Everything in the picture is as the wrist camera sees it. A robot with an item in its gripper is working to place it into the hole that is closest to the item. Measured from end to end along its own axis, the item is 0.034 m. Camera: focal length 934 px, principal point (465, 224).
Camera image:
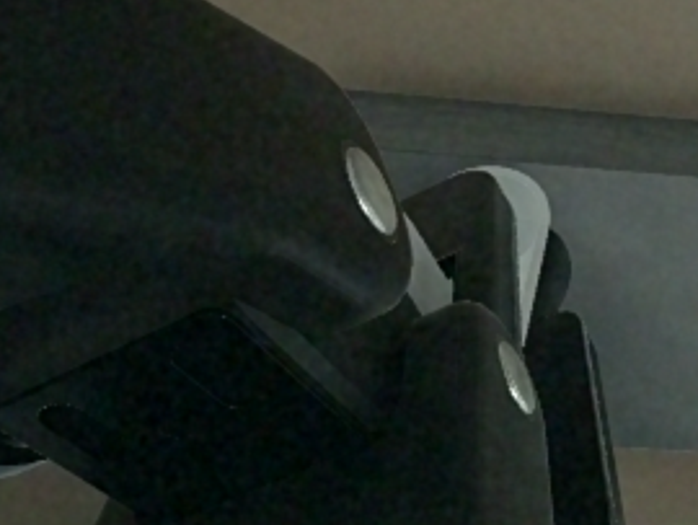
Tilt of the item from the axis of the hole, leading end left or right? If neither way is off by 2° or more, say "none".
right
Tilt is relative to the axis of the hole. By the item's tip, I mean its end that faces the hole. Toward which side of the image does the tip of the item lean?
Right
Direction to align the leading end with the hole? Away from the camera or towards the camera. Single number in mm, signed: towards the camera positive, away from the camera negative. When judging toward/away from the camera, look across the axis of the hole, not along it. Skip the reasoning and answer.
-10
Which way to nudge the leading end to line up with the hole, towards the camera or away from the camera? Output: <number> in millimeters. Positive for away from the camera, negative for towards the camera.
10
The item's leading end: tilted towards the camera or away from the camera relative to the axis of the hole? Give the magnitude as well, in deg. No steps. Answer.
6° towards
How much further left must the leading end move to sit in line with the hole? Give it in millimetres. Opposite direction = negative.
0
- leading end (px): (491, 218)
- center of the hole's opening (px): (509, 277)
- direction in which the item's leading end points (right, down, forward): [0.16, -0.48, 0.86]
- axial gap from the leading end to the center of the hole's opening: 3 mm
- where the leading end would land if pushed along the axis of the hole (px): (489, 210)
